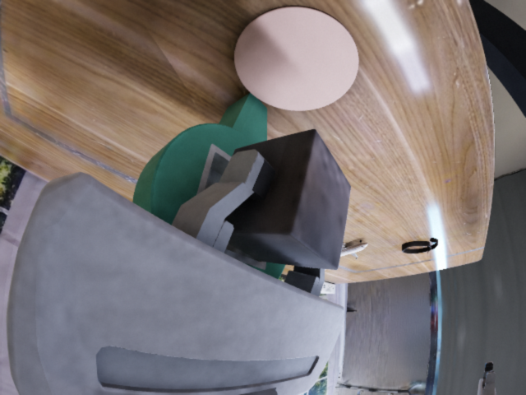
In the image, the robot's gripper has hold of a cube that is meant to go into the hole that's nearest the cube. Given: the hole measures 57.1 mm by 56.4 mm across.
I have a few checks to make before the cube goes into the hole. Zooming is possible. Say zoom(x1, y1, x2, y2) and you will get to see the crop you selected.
zoom(120, 50, 330, 260)
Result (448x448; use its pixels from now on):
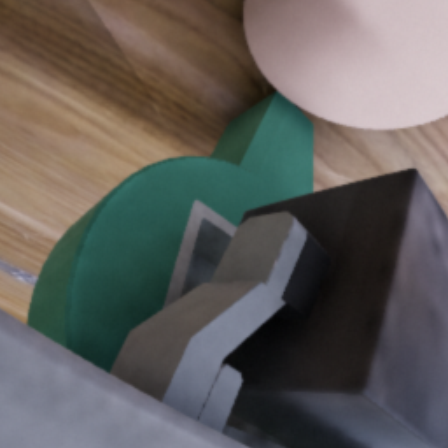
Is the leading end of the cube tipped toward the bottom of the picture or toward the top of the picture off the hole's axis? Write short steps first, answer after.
Leading end at (271, 336)
50 mm back along its center line: (427, 328)
If it were straight, that would be at (422, 291)
The difference has a component of 36.6 px toward the bottom of the picture
At about 4.25 px/mm, that's 36.6 / 4.25 = 8.6 mm
Its rear end leans asin(8.6 / 50) = 10° that way, so its leading end points toward the top of the picture
Answer: Up
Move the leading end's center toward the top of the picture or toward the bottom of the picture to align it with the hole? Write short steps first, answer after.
Leading end at (271, 336), hole at (252, 338)
Gap along the axis ≈ 8.3 mm
Pushed straight in, it lands at (252, 341)
Its miss has a component of 2.7 px toward the bottom of the picture
Scale that way ≈ 3.3 px/mm
Offset = 2.7 / 3.3 = 0.8 mm
Answer: Up
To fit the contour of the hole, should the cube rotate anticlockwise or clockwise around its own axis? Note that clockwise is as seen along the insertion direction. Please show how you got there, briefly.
Across its leading end, its midline runs from (243, 421) to (297, 260)
Matched to the hole, that would run from (247, 423) to (294, 257)
So it's rolled about 4° clockwise
Answer: Anticlockwise
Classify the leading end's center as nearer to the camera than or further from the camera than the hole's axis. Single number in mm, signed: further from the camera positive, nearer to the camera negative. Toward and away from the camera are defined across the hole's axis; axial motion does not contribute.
-0.5
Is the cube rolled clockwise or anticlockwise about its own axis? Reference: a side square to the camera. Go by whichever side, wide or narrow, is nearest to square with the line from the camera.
Clockwise
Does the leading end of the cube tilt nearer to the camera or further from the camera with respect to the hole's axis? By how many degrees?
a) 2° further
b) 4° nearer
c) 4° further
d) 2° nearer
a
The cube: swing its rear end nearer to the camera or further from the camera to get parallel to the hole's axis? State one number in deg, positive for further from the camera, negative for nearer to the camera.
2
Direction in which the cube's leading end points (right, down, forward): [-0.77, 0.06, 0.64]
